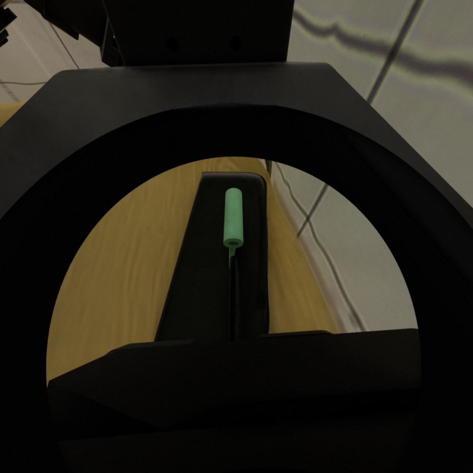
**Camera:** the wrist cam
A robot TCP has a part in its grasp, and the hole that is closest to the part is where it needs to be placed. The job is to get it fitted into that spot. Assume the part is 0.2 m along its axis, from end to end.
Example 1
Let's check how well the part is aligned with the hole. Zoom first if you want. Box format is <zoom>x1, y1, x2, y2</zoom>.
<zoom>170, 220, 270, 320</zoom>
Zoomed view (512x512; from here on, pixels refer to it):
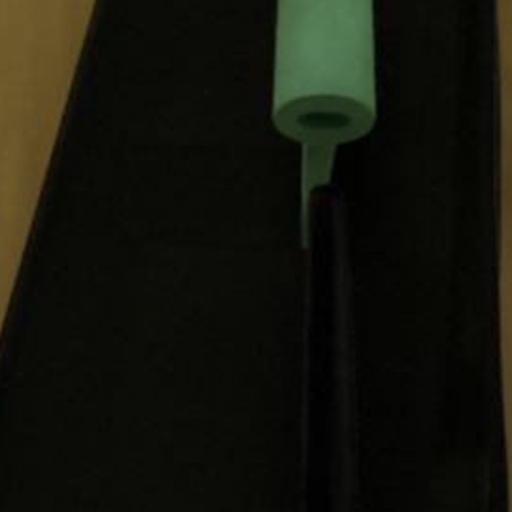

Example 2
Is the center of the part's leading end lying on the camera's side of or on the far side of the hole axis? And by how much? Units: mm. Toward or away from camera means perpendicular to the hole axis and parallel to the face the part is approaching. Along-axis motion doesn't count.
far side, 2 mm

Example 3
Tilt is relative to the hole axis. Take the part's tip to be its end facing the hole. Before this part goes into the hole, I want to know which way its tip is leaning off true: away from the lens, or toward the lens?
Toward the lens

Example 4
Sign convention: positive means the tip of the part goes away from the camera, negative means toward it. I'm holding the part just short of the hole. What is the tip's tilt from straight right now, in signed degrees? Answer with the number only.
-14.9

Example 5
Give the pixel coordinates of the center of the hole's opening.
(324, 120)

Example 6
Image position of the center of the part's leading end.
(326, 184)

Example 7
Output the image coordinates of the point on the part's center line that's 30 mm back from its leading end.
(326, 437)

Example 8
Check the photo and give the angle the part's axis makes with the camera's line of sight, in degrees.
79.1 degrees

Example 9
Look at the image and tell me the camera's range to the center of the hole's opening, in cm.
11.5 cm

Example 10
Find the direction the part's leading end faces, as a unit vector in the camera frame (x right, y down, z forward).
[-0.01, -0.95, 0.30]

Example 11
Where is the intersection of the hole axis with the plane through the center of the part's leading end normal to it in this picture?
(323, 179)

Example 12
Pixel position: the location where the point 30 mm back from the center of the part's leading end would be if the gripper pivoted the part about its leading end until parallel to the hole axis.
(324, 433)

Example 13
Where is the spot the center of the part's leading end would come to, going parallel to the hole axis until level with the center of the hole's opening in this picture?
(326, 126)
